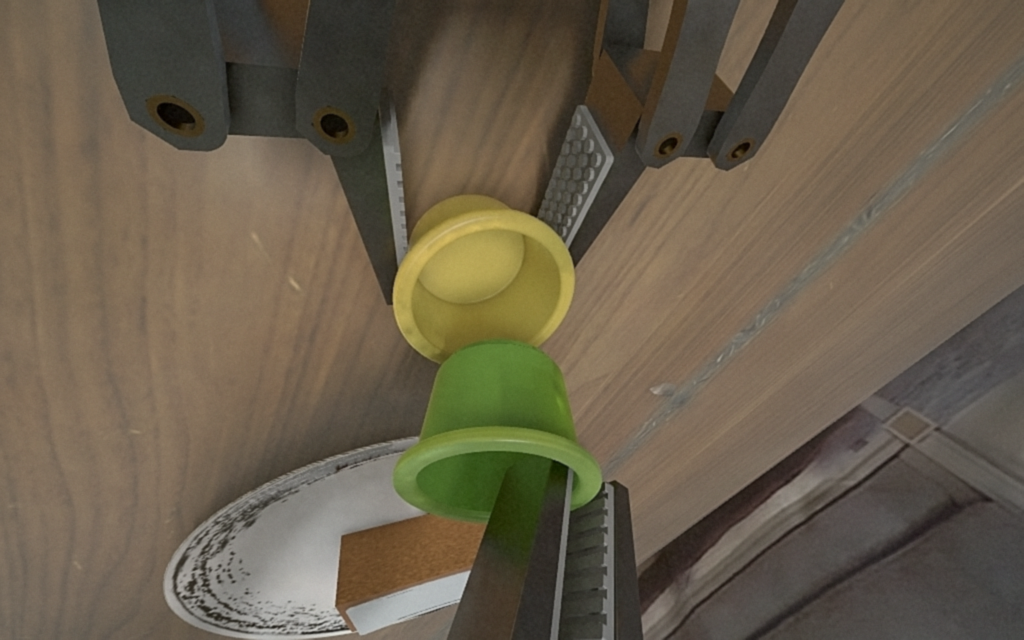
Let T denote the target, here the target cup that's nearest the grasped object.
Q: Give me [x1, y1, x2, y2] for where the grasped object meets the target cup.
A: [260, 190, 700, 630]
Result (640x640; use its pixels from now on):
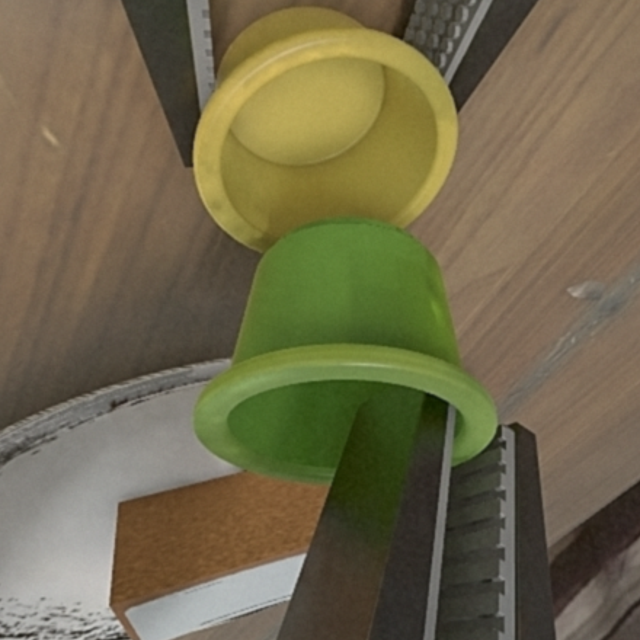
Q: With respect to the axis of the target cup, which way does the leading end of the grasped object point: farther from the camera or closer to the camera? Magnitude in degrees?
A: 1 degree closer
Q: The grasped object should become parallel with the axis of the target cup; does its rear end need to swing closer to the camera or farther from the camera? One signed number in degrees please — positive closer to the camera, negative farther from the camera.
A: 1
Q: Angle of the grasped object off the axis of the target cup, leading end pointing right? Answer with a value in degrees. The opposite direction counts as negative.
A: 17
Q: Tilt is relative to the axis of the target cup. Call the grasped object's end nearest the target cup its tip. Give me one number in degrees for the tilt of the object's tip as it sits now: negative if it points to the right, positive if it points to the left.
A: -17°
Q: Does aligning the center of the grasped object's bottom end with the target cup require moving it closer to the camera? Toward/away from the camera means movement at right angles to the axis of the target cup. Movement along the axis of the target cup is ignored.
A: yes
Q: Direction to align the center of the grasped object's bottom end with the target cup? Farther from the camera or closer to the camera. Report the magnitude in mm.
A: 22.0 mm closer
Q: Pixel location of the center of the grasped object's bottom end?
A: (349, 273)
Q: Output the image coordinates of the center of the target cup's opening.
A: (336, 165)
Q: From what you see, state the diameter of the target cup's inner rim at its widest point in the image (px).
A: 225
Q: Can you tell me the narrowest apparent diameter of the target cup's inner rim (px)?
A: 181
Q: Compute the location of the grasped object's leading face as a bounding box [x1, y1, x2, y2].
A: [265, 216, 433, 319]
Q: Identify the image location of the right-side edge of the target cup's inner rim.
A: (439, 126)
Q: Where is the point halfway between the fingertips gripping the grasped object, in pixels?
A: (441, 437)
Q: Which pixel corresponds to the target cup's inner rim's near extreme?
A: (300, 66)
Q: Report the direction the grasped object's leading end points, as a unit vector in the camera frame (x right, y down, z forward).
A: [-0.01, -0.68, 0.73]
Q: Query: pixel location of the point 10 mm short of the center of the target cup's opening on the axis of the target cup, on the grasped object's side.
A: (348, 195)
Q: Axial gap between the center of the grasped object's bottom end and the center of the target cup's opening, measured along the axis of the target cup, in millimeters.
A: 8.8 mm
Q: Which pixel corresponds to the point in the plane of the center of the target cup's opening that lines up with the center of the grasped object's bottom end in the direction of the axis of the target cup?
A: (339, 246)
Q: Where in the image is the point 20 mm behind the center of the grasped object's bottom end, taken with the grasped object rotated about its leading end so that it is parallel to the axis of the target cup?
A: (376, 349)
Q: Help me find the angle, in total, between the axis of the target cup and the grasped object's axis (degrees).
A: 17
